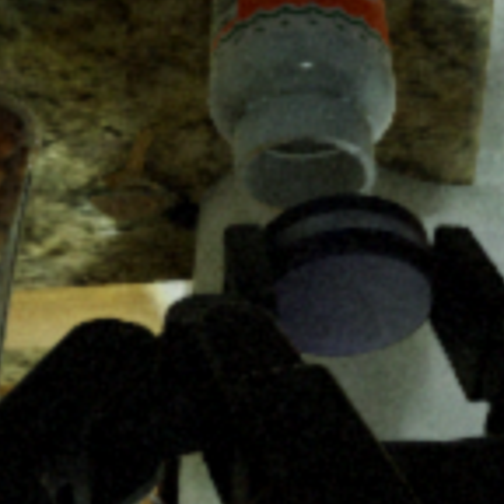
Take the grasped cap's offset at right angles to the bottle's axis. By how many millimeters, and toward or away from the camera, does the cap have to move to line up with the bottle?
11 mm away from the camera.
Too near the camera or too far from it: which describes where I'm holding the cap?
Too near the camera.
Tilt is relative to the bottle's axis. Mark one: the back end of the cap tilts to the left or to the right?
right
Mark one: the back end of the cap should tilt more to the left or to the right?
left
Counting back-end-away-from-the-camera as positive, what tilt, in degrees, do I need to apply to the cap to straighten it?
11 degrees
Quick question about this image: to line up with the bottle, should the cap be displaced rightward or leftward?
It should be displaced leftward.
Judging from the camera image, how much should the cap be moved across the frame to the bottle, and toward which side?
8 mm toward the left
